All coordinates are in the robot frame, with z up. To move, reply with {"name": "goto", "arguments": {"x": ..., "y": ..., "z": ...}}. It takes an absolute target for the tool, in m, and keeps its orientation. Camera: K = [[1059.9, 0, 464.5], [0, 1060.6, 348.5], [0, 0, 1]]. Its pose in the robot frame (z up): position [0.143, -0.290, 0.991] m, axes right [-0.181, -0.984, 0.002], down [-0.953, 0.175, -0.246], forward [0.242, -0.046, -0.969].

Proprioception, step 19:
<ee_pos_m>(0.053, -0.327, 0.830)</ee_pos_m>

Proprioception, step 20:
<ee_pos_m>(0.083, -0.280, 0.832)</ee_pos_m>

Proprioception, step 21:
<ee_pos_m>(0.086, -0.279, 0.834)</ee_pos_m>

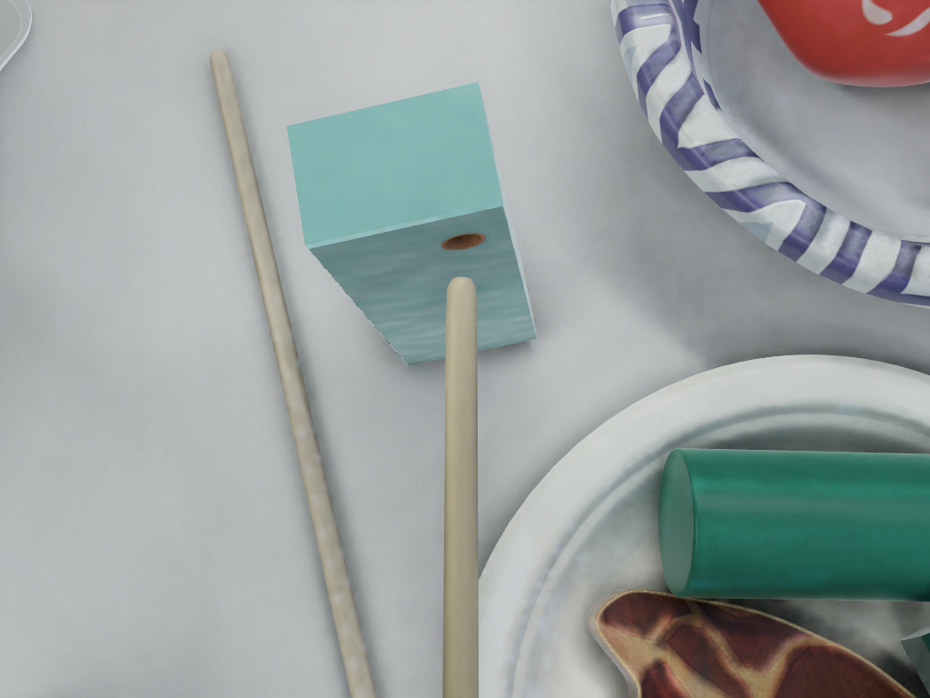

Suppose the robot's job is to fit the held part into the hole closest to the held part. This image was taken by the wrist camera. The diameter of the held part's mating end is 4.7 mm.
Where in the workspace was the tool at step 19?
(0.053, -0.327, 0.830)
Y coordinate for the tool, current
-0.279
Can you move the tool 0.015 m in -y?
{"name": "goto", "arguments": {"x": 0.086, "y": -0.294, "z": 0.834}}
